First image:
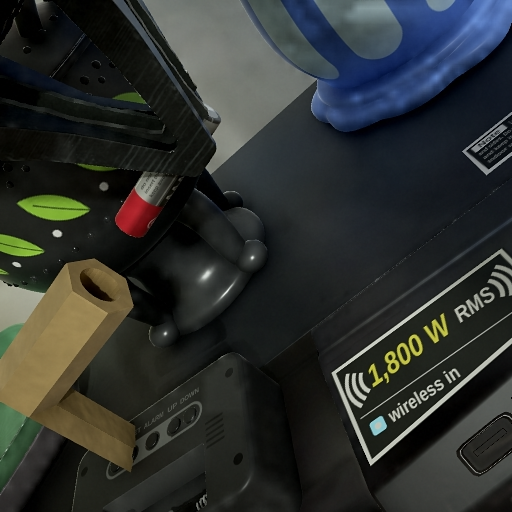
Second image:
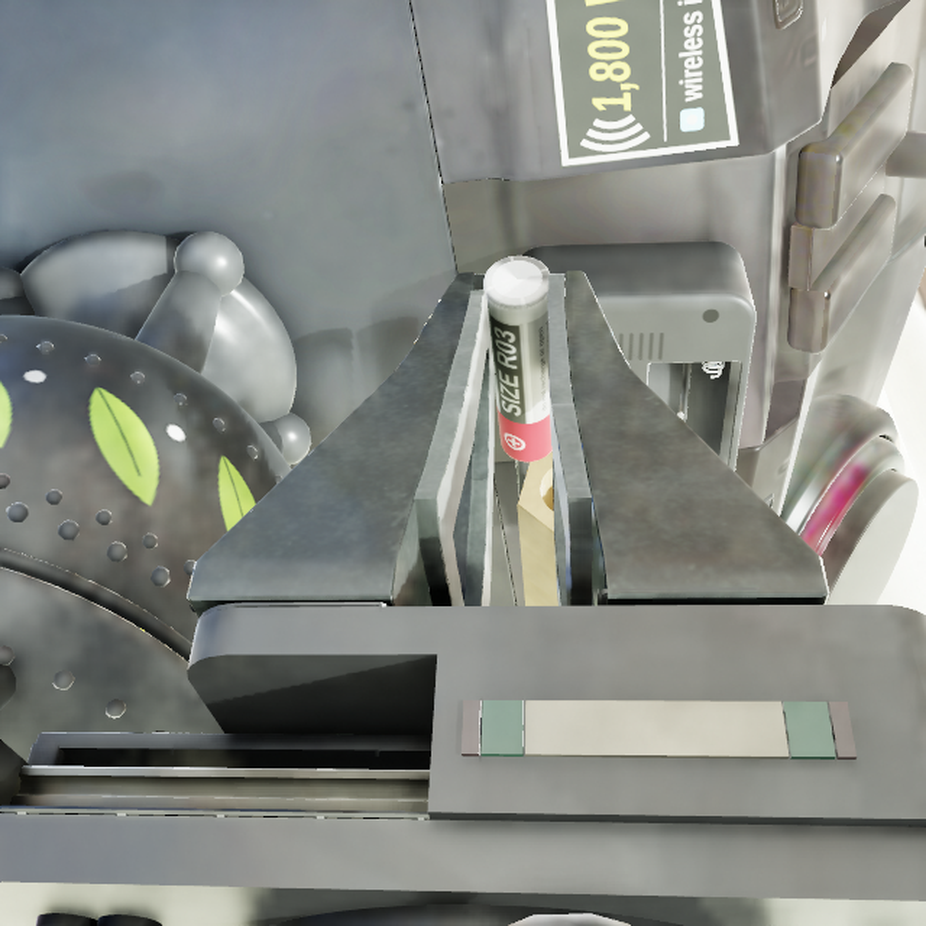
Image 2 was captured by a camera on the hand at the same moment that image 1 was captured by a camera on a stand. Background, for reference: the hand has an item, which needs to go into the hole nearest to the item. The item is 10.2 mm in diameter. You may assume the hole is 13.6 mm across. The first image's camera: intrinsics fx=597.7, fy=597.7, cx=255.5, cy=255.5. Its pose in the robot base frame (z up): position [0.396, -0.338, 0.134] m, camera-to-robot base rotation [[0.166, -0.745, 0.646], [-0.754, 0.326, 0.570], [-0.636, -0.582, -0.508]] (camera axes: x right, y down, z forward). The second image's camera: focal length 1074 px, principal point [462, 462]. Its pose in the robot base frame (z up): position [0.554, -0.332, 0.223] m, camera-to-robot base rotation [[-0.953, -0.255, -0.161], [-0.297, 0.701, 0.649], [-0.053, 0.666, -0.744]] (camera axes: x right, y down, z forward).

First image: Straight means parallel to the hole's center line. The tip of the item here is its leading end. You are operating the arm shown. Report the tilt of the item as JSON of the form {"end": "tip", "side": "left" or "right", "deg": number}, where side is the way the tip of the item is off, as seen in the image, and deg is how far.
{"end": "tip", "side": "right", "deg": 2}

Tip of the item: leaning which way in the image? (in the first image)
Right

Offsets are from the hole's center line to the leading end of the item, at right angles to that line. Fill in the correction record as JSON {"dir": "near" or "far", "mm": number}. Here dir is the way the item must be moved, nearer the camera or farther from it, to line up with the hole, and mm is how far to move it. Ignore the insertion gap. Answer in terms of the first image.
{"dir": "near", "mm": 8}

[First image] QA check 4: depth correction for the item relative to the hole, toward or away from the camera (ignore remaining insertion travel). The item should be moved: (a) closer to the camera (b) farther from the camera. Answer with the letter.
a
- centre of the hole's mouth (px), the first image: [100, 284]
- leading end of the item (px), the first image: [127, 229]
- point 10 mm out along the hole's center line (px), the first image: [117, 261]
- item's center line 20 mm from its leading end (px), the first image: [161, 178]
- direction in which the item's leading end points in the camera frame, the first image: [-0.57, 0.71, 0.41]
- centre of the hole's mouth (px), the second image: [575, 488]
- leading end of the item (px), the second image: [528, 443]
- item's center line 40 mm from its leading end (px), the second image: [518, 299]
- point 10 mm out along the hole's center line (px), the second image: [575, 459]
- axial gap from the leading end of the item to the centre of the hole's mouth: 16 mm
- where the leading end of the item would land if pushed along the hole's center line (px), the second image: [531, 492]
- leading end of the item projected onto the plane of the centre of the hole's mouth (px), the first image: [101, 266]
